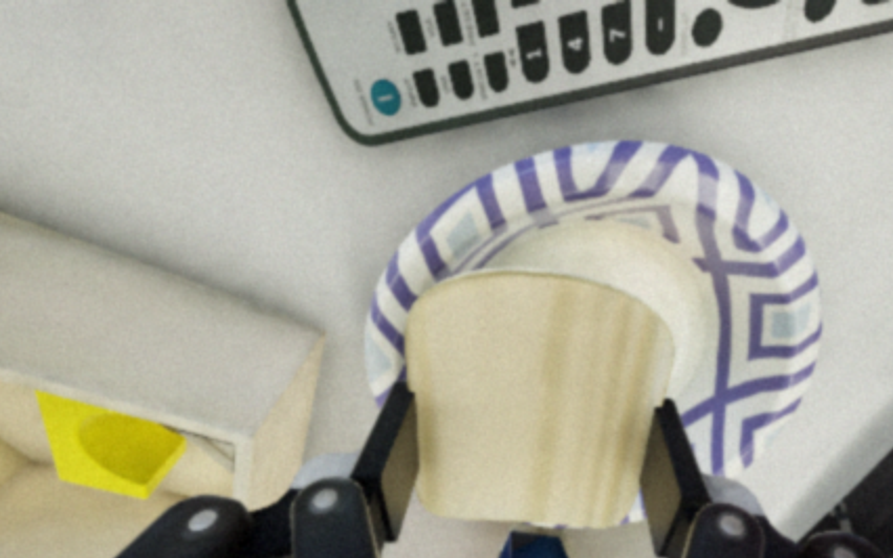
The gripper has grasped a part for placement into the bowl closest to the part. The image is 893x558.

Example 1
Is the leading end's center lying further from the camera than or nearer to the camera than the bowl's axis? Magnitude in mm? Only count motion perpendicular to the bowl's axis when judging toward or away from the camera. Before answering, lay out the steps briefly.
Leading end at (535, 401), bowl at (591, 401)
Gap along the axis ≈ 23.4 mm
Pushed straight in, it lands at (533, 355)
Its miss has a component of 52.8 px nearer to the camera
Scale that way ≈ 2.47 px/mm
Offset = 52.8 / 2.47 = 21.4 mm
=> nearer, 21.4 mm

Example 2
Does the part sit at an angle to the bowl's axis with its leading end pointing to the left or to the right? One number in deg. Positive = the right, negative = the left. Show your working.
Leading end at (535, 401)
10 mm back along its center line: (535, 417)
If it were straight, that would be at (535, 426)
The difference has a component of 0.7 px to the right
At about 3.89 px/mm, that's 0.7 / 3.89 = 0.2 mm
Its rear end leans asin(0.2 / 10) = 1° that way, so its leading end points to the left
=> -1

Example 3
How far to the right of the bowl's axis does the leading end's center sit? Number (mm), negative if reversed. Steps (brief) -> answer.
Leading end at (535, 401), bowl at (591, 401)
Gap along the axis ≈ 23.4 mm
Pushed straight in, it lands at (533, 355)
Its miss has a component of 52.0 px to the left
Scale that way ≈ 3.03 px/mm
Offset = 52.0 / 3.03 = 17.2 mm
=> -17.2

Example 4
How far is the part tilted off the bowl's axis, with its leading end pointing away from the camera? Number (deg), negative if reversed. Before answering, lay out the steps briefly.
Leading end at (535, 401)
10 mm back along its center line: (535, 417)
If it were straight, that would be at (535, 426)
The difference has a component of 7.6 px nearer to the camera
At about 2.97 px/mm, that's 7.6 / 2.97 = 2.6 mm
Its rear end leans asin(2.6 / 10) = 15° that way, so its leading end points further from the camera
=> 15

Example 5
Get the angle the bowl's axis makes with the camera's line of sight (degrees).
39°

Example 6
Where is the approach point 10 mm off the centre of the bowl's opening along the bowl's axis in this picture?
(595, 420)
